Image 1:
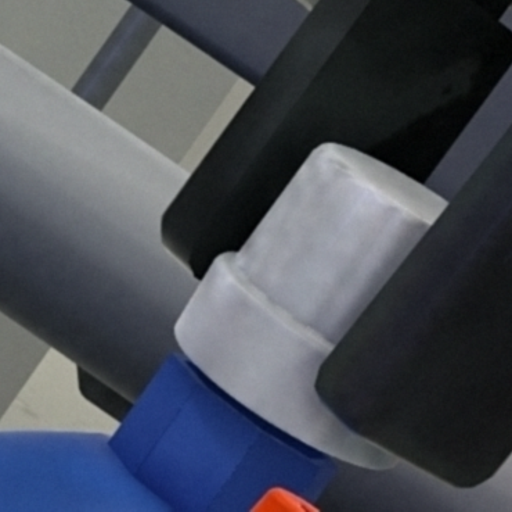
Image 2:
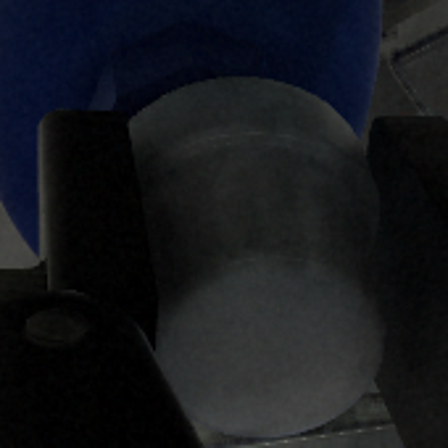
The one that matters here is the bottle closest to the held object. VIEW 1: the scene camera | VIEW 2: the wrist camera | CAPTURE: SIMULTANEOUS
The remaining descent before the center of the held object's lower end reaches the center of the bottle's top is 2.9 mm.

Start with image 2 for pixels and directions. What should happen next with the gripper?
Swing the held object's tail end 8° closer to the camera, pivoting on its leading end. Move the held object 3 mm left and 2 mm closer to the camera. Then slide it straight on.
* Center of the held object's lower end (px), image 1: (282, 397)
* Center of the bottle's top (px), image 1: (255, 408)
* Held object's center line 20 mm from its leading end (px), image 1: (390, 223)
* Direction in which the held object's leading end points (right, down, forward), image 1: [-0.48, 0.86, 0.19]
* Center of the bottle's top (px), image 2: (195, 162)
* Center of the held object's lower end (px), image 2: (231, 191)
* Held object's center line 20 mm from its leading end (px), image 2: (262, 325)
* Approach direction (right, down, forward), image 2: [0.08, -0.33, 0.94]
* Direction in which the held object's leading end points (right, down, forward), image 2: [0.04, -0.45, 0.89]
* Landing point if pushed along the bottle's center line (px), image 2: (228, 177)
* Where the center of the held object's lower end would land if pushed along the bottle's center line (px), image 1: (265, 421)
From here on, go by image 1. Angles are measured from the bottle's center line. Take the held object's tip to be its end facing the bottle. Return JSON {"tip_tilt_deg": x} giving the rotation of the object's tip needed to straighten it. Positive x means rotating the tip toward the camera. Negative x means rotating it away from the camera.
{"tip_tilt_deg": 7}
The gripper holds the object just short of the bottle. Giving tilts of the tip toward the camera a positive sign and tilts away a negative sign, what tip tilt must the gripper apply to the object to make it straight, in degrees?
+7°
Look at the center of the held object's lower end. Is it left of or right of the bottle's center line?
Right
